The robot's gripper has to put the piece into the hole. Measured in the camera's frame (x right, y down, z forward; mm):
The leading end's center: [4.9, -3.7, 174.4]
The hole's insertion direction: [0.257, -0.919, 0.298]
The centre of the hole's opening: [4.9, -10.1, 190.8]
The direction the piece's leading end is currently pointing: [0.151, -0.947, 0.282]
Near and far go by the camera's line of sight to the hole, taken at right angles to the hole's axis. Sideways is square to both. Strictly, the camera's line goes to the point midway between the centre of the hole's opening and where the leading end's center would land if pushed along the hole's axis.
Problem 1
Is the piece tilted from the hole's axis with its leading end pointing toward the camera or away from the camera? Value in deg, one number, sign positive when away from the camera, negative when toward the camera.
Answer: -0.9
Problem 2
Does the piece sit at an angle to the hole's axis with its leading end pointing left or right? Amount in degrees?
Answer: left, 6.3°
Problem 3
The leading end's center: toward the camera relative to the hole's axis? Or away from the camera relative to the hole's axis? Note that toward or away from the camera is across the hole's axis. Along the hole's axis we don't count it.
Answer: toward
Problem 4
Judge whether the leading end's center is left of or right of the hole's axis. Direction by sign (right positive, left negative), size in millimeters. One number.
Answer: +2.0
